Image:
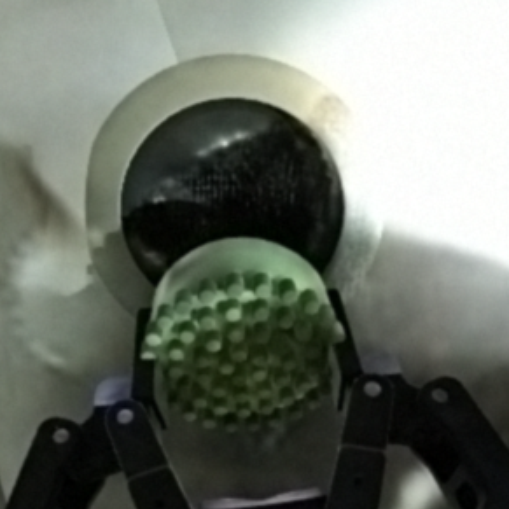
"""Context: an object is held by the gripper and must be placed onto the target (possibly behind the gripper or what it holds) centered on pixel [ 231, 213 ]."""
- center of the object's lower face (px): x=240, y=307
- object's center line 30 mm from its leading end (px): x=244, y=364
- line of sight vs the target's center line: 12°
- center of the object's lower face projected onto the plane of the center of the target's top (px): x=240, y=295
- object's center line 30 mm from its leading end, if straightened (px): x=241, y=345
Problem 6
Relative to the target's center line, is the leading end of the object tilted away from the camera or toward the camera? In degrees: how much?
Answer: toward, 14°
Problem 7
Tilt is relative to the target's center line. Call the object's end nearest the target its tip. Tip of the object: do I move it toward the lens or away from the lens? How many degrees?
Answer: Away from the lens, 14°
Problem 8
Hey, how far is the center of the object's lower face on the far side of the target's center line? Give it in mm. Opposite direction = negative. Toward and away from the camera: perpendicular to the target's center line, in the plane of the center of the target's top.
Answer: 32.3
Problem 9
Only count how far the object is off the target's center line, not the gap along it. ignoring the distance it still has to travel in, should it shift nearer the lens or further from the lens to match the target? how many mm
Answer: nearer the lens, 32.3 mm
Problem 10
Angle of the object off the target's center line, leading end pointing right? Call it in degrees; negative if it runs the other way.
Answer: -2
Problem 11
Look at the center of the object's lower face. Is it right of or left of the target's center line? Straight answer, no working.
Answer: right
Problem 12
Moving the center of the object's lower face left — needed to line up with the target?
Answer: yes
